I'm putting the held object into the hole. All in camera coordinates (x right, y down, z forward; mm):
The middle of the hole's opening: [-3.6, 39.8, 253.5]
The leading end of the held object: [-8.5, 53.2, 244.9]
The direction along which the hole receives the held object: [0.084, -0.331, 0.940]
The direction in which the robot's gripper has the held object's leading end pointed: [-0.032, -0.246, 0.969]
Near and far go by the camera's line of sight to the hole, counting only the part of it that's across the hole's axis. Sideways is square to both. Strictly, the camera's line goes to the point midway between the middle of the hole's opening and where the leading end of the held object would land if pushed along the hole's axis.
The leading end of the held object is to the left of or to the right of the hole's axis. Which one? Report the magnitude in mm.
left, 1.9 mm

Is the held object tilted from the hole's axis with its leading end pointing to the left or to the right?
left

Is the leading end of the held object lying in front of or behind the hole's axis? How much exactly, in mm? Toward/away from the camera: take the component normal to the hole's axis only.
behind, 10.3 mm

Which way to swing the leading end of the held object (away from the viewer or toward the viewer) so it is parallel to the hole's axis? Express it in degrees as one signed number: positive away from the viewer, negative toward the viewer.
-6
